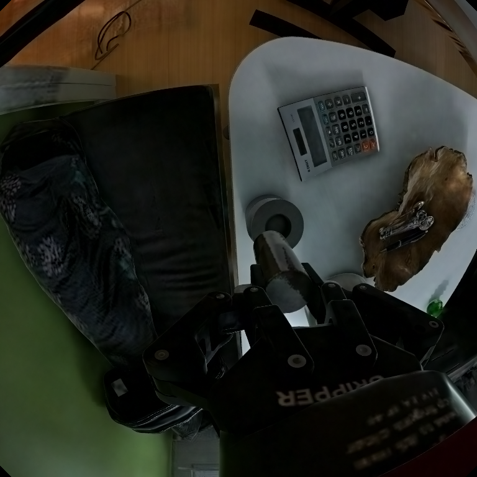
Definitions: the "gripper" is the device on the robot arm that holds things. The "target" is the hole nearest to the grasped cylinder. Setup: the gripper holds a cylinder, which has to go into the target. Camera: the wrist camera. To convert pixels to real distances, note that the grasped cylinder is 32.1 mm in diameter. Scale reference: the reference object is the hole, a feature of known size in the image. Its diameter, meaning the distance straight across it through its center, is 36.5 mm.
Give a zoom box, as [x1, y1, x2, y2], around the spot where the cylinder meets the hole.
[180, 190, 350, 360]
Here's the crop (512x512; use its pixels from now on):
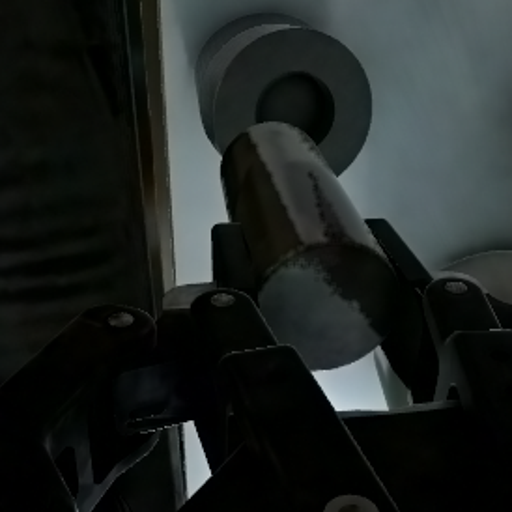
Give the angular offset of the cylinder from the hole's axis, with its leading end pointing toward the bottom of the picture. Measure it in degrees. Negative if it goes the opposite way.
-5.4
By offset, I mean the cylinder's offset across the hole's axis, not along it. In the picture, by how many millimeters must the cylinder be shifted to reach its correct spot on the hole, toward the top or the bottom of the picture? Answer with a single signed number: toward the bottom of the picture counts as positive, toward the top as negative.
-2.8 mm
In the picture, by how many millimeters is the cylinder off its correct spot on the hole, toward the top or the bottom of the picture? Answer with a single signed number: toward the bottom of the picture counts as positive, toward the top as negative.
+2.8 mm
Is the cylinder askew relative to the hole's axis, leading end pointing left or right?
right
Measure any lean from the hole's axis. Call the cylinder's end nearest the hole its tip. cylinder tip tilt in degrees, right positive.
7.1
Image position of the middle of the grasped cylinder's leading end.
(270, 170)
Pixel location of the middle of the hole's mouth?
(295, 113)
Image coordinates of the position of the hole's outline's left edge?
(255, 113)
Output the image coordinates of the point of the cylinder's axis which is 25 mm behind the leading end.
(283, 202)
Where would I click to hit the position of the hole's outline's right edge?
(334, 112)
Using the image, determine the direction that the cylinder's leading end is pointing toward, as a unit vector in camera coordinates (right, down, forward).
[-0.01, -0.32, 0.95]
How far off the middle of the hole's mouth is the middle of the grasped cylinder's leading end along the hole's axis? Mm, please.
79.9 mm
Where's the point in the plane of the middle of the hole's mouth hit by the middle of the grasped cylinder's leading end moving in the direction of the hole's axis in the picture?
(219, 121)
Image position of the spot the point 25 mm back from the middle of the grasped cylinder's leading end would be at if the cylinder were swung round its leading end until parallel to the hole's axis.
(295, 194)
